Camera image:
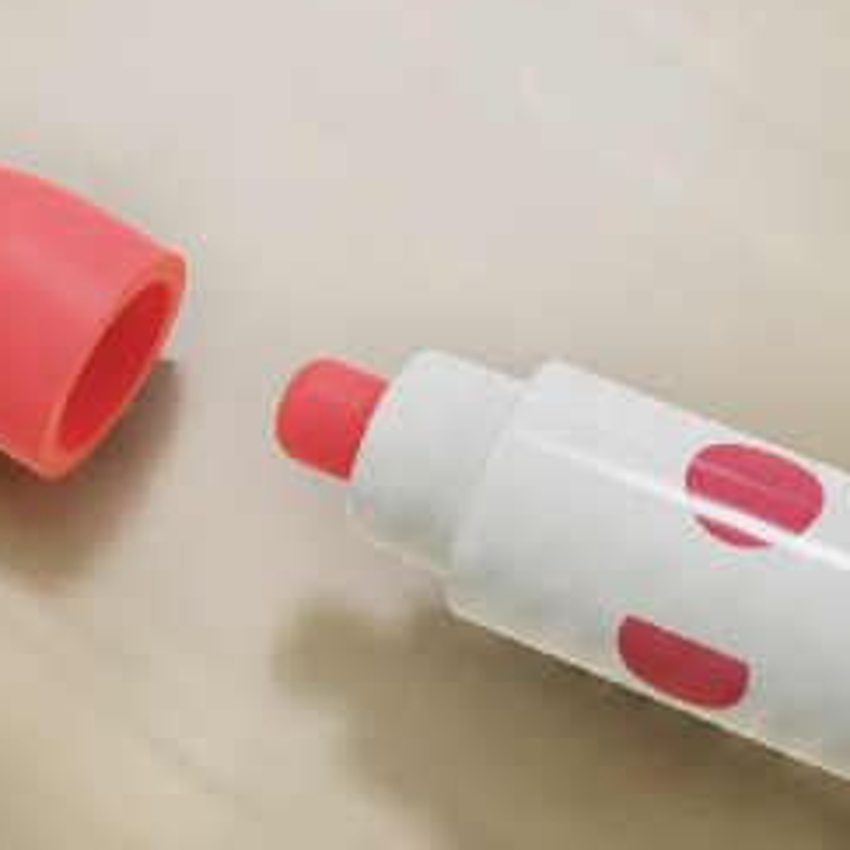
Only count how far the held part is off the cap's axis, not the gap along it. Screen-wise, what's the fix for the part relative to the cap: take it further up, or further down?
Take it further down on the screen.

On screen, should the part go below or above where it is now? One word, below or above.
below

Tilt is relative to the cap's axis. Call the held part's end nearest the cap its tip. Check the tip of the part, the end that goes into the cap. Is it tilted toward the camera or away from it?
Away from it

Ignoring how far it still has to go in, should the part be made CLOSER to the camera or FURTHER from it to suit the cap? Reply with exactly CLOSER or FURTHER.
FURTHER

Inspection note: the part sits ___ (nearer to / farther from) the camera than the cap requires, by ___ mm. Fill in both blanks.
Nearer to, 7 mm

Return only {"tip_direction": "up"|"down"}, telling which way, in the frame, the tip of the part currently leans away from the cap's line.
{"tip_direction": "down"}

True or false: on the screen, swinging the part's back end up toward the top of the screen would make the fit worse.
True

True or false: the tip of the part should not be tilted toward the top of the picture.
False
